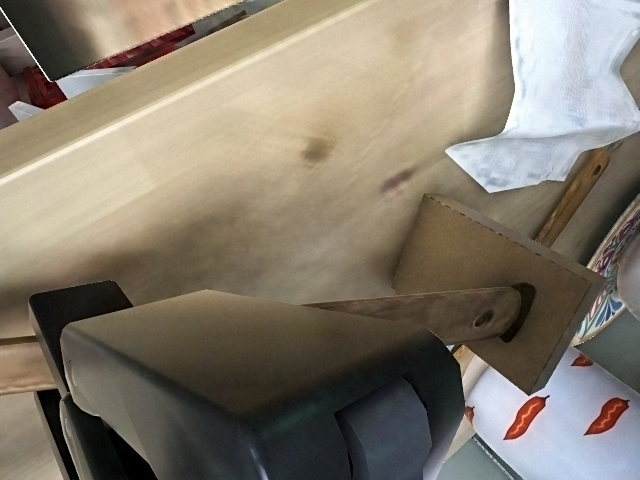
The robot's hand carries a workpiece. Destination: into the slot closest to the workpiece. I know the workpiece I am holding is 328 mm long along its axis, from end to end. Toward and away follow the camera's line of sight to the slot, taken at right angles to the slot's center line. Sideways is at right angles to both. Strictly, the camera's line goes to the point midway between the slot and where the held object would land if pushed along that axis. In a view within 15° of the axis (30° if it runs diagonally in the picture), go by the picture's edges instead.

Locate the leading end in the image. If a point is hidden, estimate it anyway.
[509, 310]

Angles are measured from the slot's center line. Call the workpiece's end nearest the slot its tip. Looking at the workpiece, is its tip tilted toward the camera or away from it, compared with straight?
toward

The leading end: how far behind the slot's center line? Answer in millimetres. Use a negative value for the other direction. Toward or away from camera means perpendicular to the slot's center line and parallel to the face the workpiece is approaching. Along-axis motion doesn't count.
-1

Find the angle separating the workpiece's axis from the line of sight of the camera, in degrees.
39°

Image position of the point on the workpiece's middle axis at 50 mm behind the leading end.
[427, 318]

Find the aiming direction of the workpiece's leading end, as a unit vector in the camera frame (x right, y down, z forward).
[0.88, 0.01, 0.48]

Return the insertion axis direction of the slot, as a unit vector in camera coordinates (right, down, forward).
[0.79, -0.06, 0.61]

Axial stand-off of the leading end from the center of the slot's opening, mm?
3 mm

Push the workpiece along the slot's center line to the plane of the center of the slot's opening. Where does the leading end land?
[512, 309]

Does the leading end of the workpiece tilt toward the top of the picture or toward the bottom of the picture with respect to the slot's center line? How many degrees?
down, 7°

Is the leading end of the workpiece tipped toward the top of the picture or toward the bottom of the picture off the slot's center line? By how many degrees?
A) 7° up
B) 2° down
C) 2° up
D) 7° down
D
